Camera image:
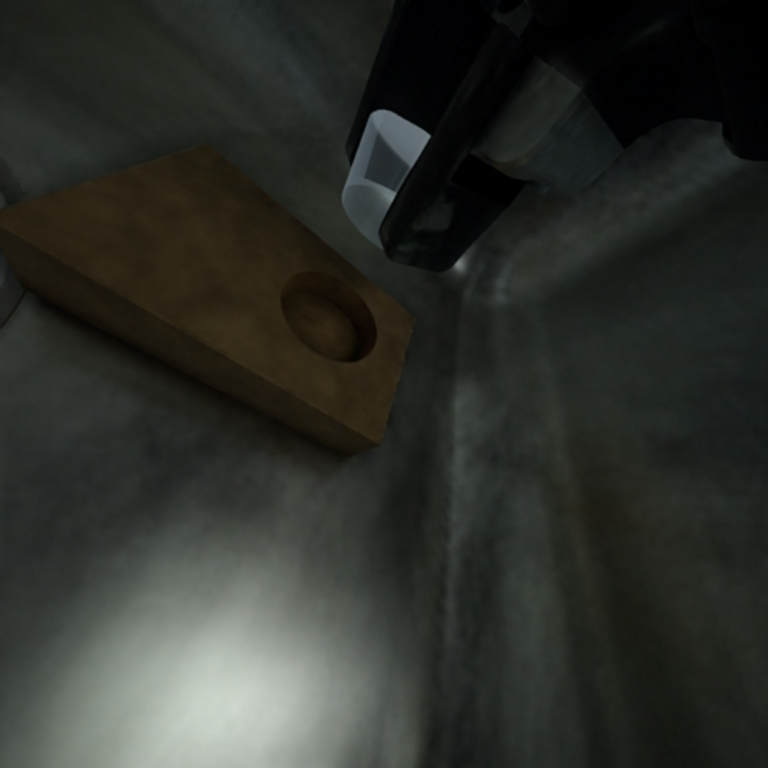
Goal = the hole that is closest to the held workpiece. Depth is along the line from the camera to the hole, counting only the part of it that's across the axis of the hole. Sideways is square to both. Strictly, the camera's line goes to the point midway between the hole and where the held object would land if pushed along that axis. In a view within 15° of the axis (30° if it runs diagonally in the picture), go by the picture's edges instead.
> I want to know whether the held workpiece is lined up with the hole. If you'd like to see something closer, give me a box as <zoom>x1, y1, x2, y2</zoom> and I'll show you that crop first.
<zoom>210, 110, 490, 390</zoom>
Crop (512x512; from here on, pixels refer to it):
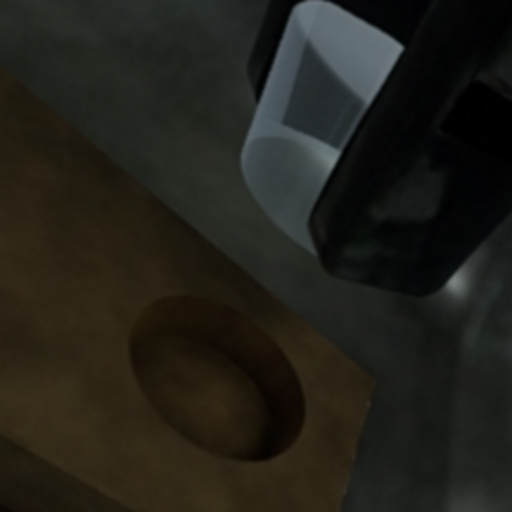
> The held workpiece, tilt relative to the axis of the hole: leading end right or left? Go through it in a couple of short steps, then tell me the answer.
Leading end at [331, 205]
10 mm back along its center line: [365, 141]
If it were straight, that would be at [374, 147]
The difference has a component of 10.8 px left
At about 7.68 px/mm, that's 10.8 / 7.68 = 1.4 mm
Its top leans asin(1.4 / 10) = 8° that way, so its leading end points right
Answer: right
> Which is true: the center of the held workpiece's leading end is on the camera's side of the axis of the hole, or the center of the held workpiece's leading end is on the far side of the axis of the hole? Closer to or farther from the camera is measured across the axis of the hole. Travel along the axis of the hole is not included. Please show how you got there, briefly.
Leading end at [331, 205], hole at [226, 375]
Gap along the axis ≈ 21.9 mm
Pushed straight in, it lands at [259, 300]
Its miss has a component of 78.0 px away from the camera
Scale that way ≈ 3.64 px/mm
Offset = 78.0 / 3.64 = 21.4 mm
Answer: far side
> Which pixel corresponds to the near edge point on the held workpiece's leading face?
[299, 244]
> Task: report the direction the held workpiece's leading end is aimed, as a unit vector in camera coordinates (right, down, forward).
[-0.47, 0.44, 0.76]
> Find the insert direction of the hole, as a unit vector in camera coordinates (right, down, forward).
[-0.59, 0.39, 0.71]
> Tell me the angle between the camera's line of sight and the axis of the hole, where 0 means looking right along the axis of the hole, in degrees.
47 degrees
